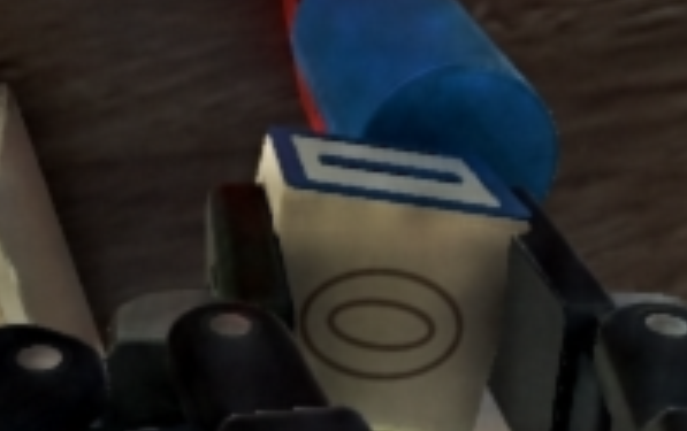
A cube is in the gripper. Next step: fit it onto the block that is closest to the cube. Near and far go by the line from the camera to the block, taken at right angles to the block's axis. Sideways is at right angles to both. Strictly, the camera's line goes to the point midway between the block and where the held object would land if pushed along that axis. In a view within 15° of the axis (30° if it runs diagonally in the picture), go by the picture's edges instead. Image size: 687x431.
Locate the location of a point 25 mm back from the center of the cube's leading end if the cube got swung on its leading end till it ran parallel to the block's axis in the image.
(385, 337)

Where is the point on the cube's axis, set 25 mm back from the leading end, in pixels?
(380, 313)

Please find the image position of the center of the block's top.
(456, 166)

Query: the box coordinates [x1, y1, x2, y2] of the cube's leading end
[224, 119, 477, 357]

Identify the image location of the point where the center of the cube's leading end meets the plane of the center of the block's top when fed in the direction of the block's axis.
(342, 227)

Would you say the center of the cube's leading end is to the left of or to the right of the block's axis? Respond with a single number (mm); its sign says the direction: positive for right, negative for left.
-18

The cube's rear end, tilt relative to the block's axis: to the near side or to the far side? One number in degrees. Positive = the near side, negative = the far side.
7

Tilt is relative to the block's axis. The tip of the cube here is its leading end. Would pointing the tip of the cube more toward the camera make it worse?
No

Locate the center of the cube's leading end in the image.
(348, 242)

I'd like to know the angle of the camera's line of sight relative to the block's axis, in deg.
29°

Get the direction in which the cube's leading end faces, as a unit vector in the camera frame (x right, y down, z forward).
[-0.02, -0.30, 0.95]

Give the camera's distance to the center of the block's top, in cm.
19.1 cm

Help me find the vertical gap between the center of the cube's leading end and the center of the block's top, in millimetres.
4 mm

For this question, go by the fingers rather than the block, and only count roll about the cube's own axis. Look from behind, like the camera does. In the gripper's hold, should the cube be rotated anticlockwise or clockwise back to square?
It should be rotated anticlockwise by 9 degrees.

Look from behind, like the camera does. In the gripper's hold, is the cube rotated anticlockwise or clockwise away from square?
It's rotated clockwise by 9 degrees.
